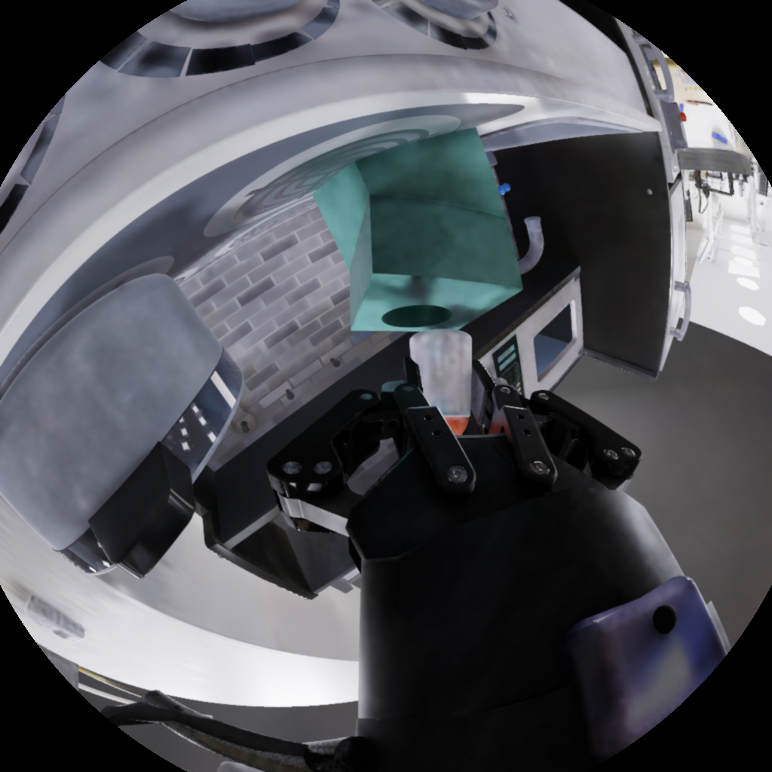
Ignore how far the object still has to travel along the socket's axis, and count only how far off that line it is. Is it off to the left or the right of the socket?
right
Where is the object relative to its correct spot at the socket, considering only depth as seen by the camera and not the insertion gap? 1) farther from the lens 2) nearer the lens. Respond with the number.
1
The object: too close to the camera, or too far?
Too far
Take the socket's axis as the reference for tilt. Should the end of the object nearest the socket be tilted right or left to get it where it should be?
left
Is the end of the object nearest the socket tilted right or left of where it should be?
right
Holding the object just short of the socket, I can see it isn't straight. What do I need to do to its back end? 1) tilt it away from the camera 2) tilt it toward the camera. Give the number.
1
